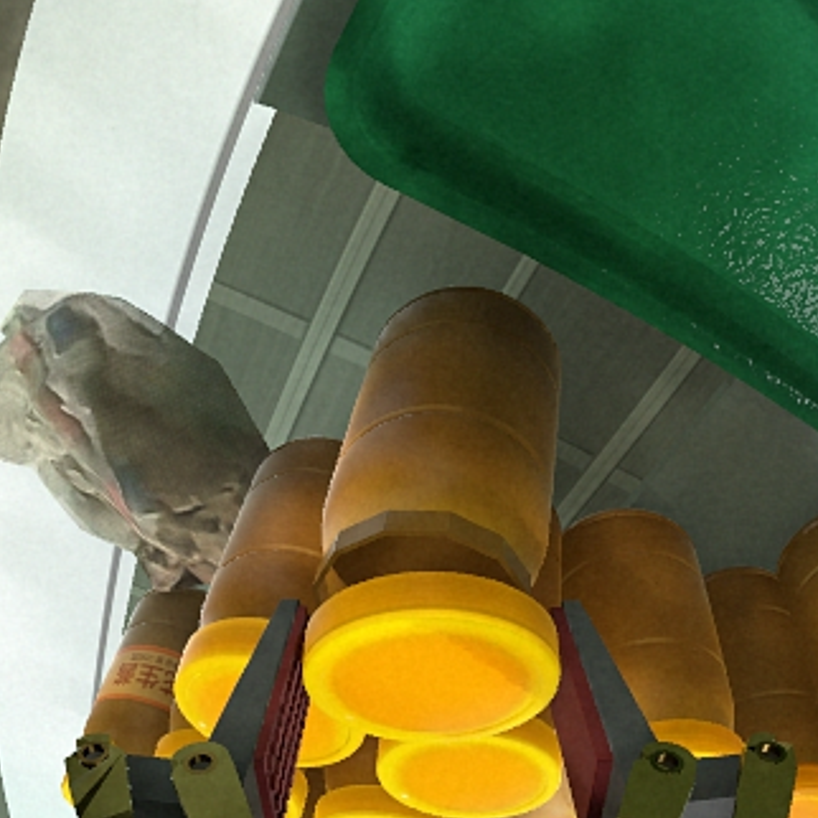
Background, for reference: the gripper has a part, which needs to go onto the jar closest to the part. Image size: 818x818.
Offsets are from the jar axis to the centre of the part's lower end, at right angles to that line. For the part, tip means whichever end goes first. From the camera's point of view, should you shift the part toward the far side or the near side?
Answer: The near side
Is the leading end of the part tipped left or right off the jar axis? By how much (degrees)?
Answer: left, 5.4°
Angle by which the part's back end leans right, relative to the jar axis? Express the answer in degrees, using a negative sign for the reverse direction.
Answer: +5.4
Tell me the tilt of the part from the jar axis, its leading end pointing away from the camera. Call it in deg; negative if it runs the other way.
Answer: -6.3
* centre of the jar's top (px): (421, 612)
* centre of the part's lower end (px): (431, 650)
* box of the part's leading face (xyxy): [304, 571, 557, 708]
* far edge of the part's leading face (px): (422, 708)
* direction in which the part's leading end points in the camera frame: [-0.02, -0.73, 0.69]
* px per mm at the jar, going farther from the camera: 2.8
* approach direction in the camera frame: [0.06, -0.64, 0.77]
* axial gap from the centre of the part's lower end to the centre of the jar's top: 8 mm
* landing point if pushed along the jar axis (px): (433, 625)
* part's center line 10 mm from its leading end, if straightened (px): (427, 684)
